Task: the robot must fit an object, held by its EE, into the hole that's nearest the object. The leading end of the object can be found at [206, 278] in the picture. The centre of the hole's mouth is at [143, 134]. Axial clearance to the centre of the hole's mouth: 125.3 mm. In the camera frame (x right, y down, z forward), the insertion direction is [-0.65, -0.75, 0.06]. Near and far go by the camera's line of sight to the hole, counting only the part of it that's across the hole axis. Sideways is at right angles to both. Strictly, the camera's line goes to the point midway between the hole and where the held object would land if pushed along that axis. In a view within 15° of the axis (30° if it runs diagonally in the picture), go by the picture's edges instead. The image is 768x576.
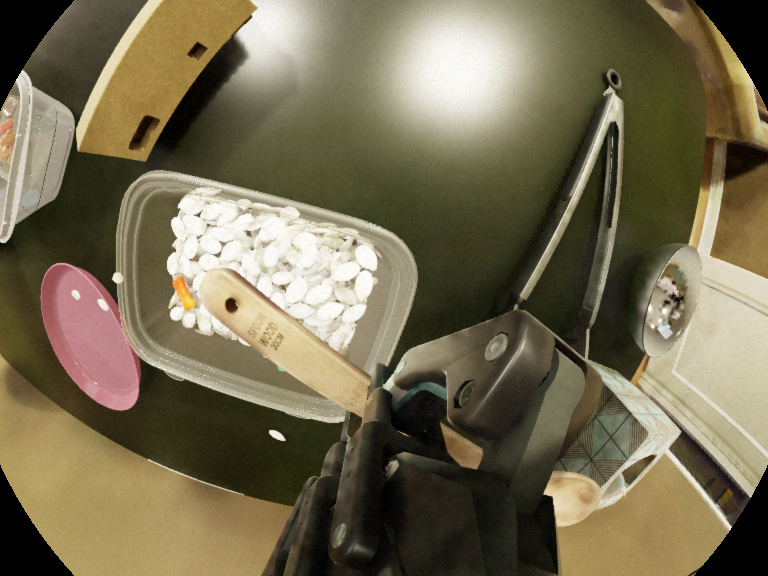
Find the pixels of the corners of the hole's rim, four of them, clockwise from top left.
[144, 114], [161, 119], [143, 152], [126, 149]
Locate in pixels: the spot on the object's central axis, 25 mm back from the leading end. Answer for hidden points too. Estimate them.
[243, 309]
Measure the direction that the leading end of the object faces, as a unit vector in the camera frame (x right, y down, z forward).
[-0.81, -0.58, -0.06]
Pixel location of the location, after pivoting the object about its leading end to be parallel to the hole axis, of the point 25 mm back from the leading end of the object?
[233, 319]
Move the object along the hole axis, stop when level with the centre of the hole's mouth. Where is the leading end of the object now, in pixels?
[137, 141]
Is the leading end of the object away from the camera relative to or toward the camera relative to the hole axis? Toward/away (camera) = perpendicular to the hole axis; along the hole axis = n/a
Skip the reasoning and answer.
away
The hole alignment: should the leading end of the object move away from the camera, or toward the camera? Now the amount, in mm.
3.2 mm toward
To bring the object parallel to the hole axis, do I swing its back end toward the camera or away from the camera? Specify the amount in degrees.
0 deg
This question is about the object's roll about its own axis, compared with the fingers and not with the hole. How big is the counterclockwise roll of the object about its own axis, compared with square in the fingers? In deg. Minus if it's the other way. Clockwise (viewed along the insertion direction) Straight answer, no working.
2
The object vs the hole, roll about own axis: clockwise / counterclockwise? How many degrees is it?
9 deg clockwise
